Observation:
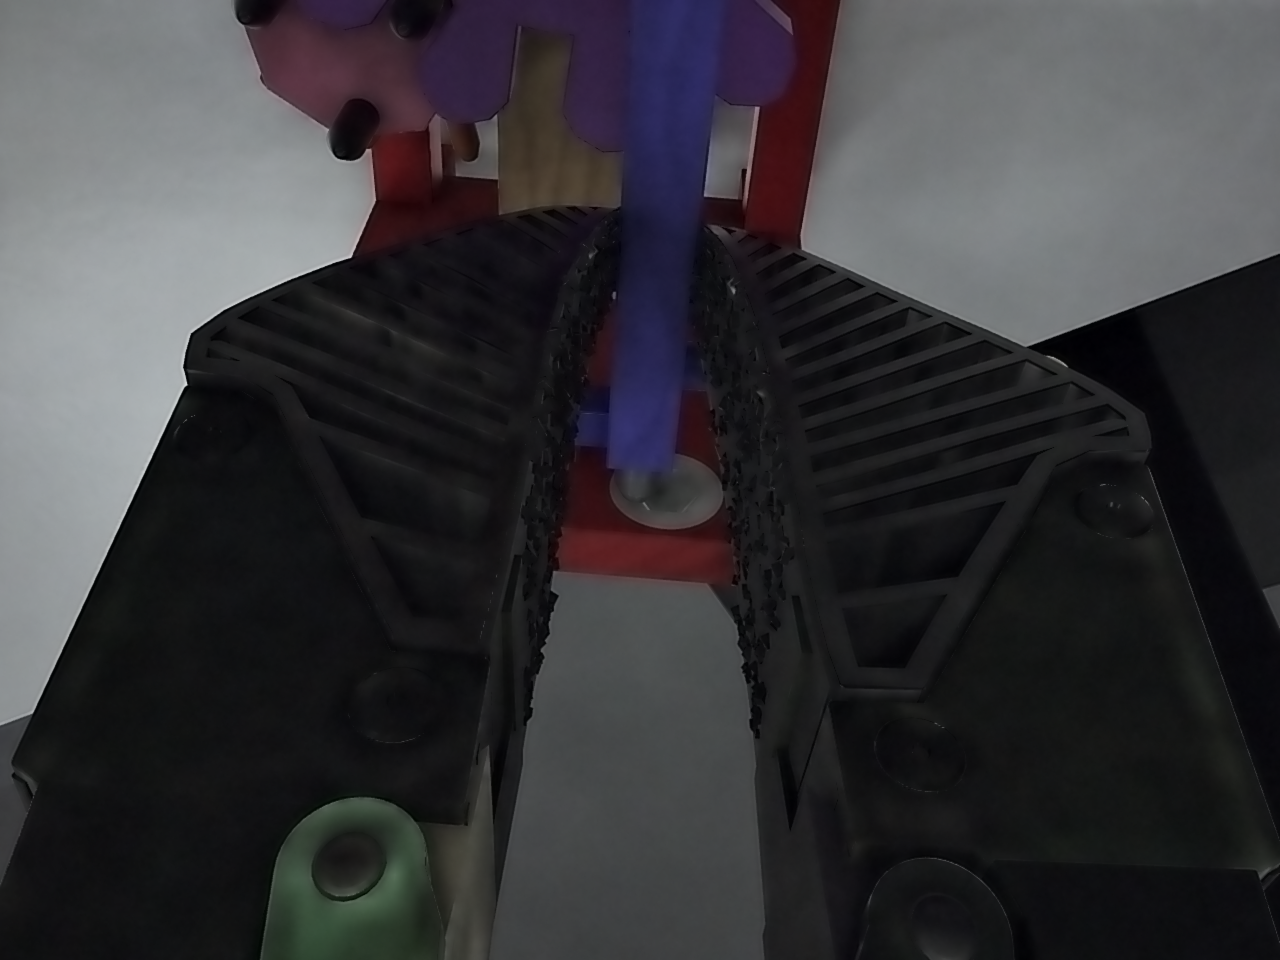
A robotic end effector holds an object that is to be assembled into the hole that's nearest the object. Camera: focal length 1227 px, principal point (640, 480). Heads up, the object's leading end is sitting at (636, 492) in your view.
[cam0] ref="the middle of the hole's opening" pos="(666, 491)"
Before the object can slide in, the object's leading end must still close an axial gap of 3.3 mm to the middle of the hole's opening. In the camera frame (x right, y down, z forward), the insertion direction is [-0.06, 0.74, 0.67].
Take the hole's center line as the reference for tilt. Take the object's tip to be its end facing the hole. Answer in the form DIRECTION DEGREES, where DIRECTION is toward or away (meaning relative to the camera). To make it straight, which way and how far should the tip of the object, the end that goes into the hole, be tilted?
toward 5
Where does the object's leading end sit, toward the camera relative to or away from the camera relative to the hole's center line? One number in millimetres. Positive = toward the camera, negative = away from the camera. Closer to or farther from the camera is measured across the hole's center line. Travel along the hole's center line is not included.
4.4
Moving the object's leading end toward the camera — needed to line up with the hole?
no
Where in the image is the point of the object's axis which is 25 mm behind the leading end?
(649, 342)
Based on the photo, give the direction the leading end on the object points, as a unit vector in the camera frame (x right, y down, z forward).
[-0.06, 0.68, 0.73]
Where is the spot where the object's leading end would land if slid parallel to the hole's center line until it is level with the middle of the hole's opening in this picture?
(635, 511)
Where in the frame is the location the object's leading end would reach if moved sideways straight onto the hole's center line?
(668, 472)
